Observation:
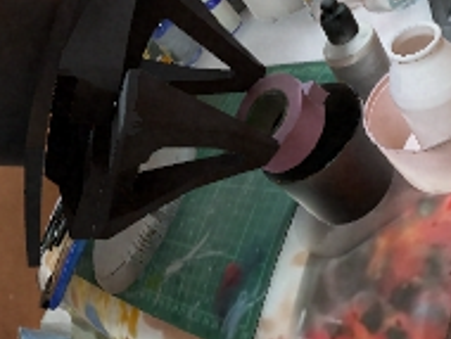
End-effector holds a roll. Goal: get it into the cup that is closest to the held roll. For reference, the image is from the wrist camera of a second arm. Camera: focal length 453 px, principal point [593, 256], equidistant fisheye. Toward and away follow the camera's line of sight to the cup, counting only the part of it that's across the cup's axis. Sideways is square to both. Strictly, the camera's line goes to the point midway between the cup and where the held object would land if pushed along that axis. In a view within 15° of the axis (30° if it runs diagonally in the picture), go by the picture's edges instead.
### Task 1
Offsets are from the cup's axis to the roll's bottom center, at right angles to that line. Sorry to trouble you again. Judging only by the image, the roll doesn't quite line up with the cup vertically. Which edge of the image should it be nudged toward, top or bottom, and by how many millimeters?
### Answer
Top, 7.1 mm
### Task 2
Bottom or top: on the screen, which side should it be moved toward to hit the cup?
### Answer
top
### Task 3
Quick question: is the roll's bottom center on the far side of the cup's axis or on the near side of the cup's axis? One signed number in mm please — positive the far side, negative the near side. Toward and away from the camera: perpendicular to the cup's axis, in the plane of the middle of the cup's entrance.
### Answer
-16.8
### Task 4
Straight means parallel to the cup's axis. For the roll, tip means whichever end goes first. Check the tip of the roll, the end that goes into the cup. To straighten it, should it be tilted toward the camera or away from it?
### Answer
Toward the camera
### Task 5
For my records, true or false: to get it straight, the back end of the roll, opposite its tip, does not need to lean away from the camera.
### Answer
False
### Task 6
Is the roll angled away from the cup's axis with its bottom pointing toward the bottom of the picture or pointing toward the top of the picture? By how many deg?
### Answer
Up, 10°
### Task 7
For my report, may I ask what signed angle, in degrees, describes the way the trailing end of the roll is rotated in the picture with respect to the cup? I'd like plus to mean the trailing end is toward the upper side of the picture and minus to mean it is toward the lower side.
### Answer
-10°
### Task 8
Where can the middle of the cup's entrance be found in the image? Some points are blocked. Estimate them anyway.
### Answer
[307, 129]
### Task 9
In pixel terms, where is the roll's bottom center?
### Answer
[288, 129]
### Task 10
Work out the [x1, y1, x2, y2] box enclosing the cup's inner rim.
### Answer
[260, 83, 359, 181]
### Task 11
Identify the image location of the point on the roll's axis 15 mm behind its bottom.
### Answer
[269, 116]
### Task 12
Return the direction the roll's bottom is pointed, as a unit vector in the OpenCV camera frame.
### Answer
[0.00, 0.13, 0.99]
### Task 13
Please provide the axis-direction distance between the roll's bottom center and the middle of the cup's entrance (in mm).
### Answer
21.7 mm
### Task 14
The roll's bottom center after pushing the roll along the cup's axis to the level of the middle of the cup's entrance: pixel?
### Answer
[310, 154]
